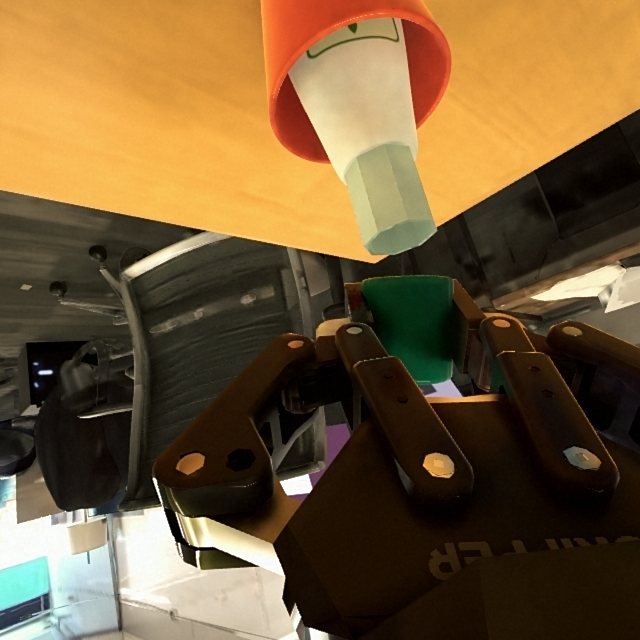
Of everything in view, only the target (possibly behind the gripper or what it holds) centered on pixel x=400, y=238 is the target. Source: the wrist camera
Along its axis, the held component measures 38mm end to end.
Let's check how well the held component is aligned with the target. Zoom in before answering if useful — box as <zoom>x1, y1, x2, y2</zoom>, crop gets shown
<zoom>240, 200, 510, 470</zoom>
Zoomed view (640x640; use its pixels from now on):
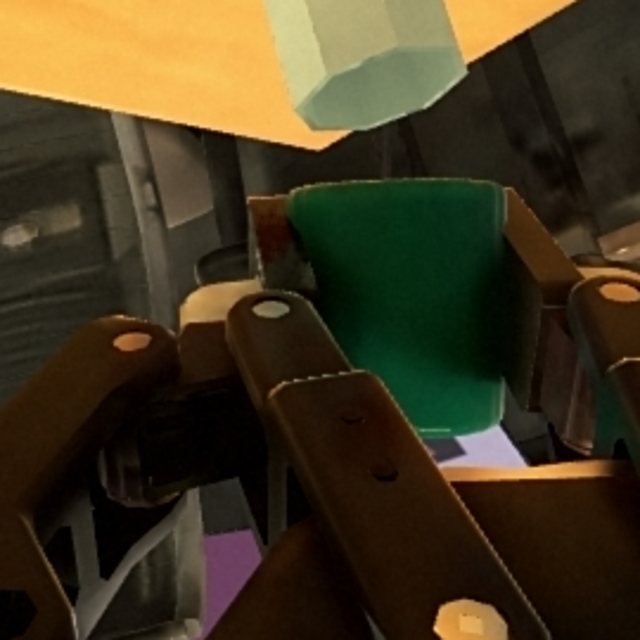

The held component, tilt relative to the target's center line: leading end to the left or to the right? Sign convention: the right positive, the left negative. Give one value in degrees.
16

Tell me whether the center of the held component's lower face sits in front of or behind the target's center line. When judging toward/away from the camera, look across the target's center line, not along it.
Behind

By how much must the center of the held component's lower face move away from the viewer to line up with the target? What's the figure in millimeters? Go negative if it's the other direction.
-3

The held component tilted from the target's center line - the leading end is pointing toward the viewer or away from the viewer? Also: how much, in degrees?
14° toward

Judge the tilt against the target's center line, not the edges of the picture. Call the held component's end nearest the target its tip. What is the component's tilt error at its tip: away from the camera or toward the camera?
The tip is off by 14° toward the camera.

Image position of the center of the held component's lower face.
(393, 186)

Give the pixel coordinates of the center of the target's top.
(381, 92)

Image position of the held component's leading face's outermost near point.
(382, 178)

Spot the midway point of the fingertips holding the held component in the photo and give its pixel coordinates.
(374, 243)

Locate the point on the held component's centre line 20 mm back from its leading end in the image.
(394, 310)

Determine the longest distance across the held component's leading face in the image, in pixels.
219

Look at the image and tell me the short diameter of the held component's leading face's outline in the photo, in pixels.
15

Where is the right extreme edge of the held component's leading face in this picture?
(505, 183)

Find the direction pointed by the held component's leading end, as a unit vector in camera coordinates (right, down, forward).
[-0.02, -1.00, -0.03]

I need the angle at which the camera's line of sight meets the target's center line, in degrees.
67

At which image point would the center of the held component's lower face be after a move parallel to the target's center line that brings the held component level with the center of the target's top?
(368, 104)
